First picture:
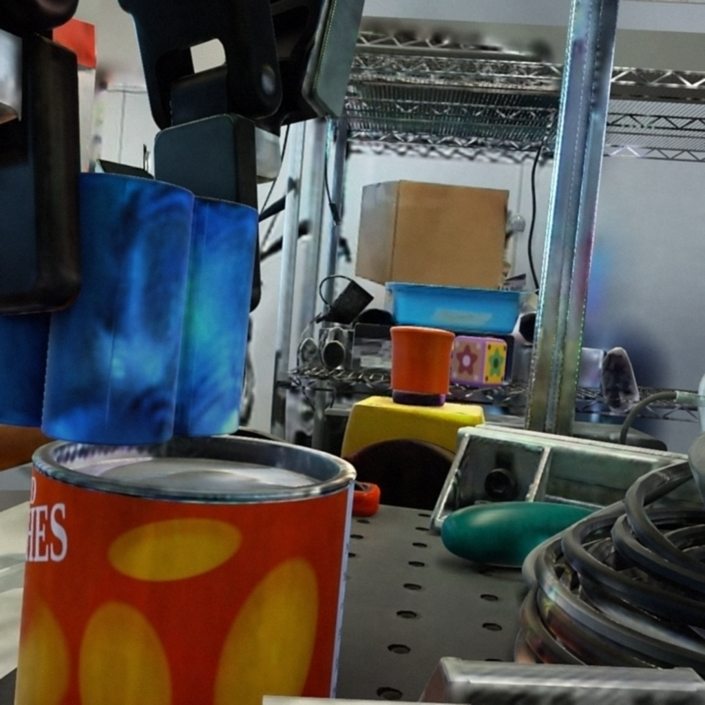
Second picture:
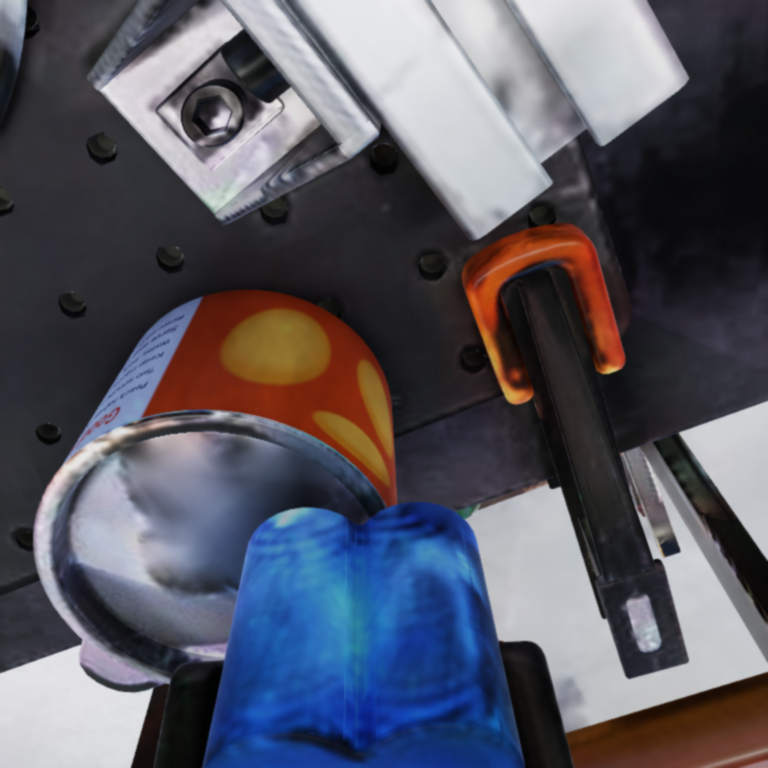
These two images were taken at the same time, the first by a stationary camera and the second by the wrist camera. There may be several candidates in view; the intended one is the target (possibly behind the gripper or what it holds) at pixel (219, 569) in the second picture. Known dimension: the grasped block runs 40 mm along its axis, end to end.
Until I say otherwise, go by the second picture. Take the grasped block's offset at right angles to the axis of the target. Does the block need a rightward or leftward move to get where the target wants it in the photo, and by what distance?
Leftward, 25.1 mm

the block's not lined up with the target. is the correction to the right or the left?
to the left

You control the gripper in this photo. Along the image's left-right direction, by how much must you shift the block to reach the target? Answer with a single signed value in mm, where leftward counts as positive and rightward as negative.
+25.1 mm

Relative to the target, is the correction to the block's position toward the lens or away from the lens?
Away from the lens
